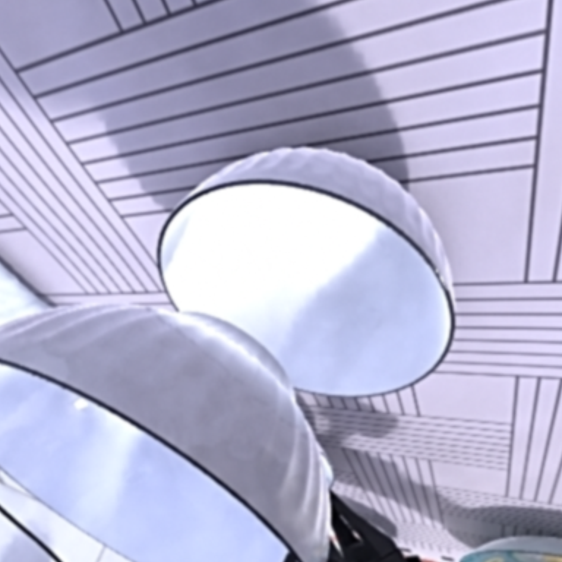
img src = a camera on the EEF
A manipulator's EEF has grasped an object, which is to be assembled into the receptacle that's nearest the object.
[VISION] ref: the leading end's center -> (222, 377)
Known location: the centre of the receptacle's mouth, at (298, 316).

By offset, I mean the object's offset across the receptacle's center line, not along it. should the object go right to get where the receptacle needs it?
yes
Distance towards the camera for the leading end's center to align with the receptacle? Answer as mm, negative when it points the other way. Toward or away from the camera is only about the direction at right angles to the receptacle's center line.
-7.5
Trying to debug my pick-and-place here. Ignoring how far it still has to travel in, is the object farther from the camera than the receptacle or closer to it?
Closer
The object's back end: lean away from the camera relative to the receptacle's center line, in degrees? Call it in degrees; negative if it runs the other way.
-7
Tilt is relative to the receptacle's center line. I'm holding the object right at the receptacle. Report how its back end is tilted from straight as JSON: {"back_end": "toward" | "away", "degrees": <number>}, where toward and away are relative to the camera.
{"back_end": "toward", "degrees": 7}
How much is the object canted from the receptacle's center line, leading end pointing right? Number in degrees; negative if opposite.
10
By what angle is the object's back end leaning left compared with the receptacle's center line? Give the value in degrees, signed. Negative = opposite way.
10
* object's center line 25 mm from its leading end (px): (183, 432)
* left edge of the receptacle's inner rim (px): (160, 256)
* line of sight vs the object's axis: 57°
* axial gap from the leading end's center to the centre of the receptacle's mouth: 40.8 mm
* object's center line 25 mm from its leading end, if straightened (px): (194, 442)
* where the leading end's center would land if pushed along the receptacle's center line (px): (261, 287)
